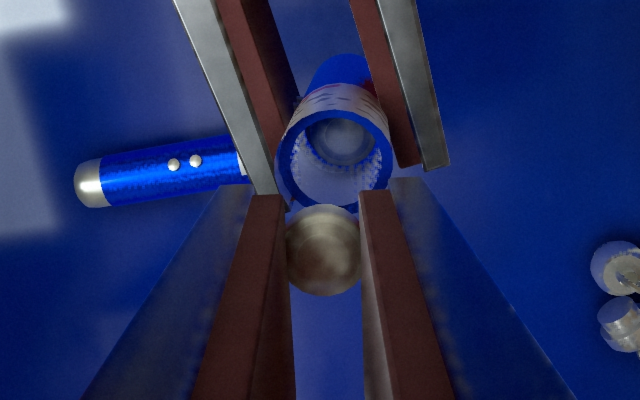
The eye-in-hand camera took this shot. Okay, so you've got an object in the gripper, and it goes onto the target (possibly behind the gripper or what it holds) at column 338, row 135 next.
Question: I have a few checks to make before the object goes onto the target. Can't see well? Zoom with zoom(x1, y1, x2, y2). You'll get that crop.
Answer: zoom(200, 70, 460, 330)
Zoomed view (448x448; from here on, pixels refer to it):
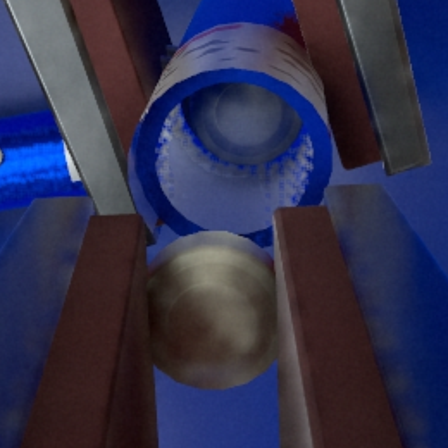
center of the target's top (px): (238, 113)
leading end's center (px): (213, 300)
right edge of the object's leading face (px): (289, 301)
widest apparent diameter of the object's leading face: 152 px
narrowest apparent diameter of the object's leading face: 140 px
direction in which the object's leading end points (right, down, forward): [0.01, -0.31, 0.95]
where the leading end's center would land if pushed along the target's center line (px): (237, 188)

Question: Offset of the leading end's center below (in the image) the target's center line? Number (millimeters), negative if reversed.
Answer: 6.0

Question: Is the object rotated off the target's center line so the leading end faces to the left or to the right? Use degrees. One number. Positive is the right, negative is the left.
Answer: -4.0

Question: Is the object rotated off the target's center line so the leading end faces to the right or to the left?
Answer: left

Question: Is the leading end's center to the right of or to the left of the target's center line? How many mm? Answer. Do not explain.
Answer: 0.0 mm
